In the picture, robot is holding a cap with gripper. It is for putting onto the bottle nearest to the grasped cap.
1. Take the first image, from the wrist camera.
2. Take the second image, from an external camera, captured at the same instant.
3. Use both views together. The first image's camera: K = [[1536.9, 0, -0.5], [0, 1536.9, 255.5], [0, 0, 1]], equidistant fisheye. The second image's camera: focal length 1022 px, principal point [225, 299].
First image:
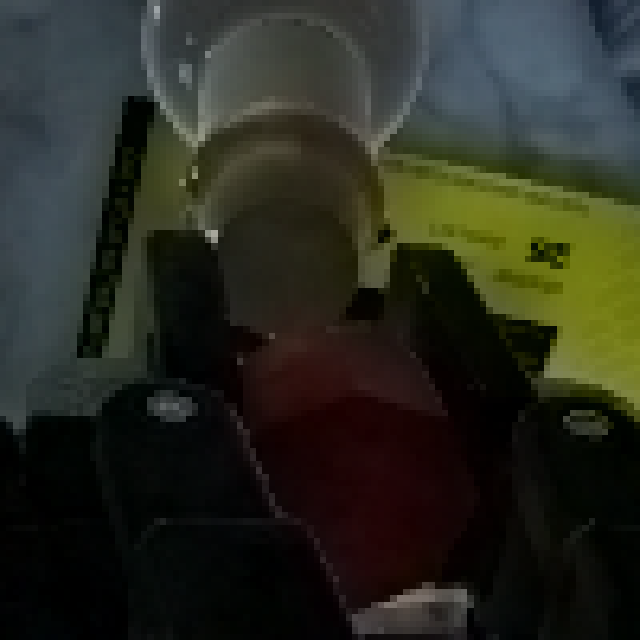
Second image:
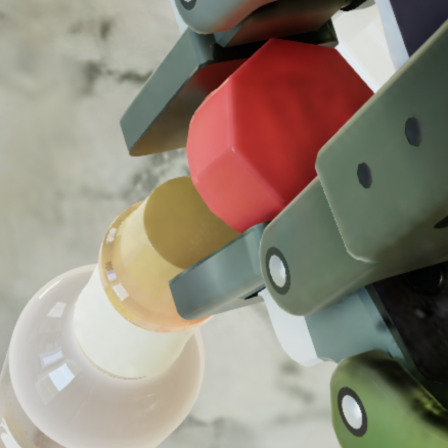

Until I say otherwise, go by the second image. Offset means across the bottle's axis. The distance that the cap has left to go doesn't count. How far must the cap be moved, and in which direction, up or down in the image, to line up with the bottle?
4.3 mm up
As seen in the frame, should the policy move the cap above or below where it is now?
Above
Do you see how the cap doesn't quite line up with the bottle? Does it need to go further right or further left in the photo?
It needs to go further left.
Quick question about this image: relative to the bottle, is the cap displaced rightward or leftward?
It's displaced rightward.
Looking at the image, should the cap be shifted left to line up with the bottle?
Yes
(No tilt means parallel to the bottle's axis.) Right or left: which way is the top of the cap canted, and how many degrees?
Right, 7 degrees
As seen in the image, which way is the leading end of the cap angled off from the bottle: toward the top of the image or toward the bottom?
top
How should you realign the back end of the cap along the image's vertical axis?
Tilt it up
